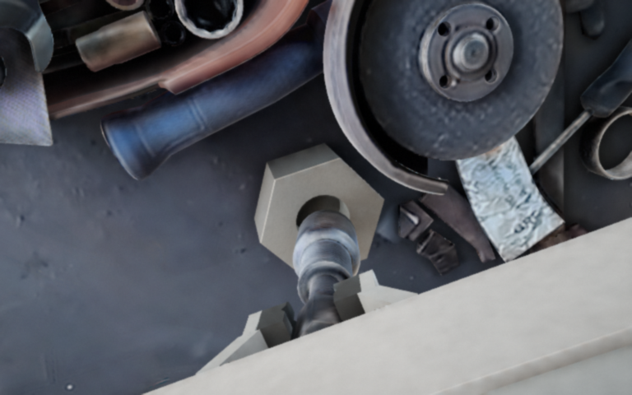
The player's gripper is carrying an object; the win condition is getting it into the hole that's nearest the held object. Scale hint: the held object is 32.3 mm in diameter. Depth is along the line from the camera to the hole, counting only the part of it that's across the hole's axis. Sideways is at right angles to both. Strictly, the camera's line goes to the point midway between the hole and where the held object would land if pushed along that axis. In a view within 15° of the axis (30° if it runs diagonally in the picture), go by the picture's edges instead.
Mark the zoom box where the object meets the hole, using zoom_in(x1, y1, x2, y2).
zoom_in(230, 135, 490, 395)
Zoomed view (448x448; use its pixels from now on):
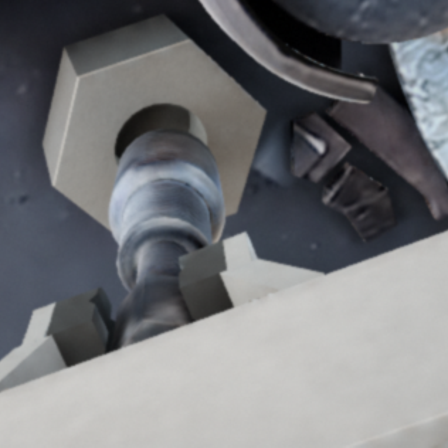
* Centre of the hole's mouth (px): (161, 148)
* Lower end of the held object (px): (167, 176)
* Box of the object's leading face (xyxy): [117, 127, 218, 223]
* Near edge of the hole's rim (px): (139, 110)
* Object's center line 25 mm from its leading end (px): (167, 204)
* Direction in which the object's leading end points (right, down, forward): [0.03, -0.24, 0.97]
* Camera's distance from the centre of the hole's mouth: 28.7 cm
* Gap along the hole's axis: 0.0245 m
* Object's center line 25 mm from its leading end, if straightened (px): (187, 210)
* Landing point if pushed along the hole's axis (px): (151, 148)
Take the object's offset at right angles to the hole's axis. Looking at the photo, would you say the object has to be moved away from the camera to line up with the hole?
Yes
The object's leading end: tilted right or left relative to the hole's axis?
Right
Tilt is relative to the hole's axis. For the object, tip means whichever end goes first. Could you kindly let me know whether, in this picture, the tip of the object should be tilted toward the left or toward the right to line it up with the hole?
The tip should be tilted toward the left.
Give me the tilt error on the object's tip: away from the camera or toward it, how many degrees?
Away from the camera, 11°
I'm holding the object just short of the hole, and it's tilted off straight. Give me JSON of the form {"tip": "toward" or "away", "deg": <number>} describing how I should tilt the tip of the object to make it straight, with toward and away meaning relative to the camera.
{"tip": "toward", "deg": 11}
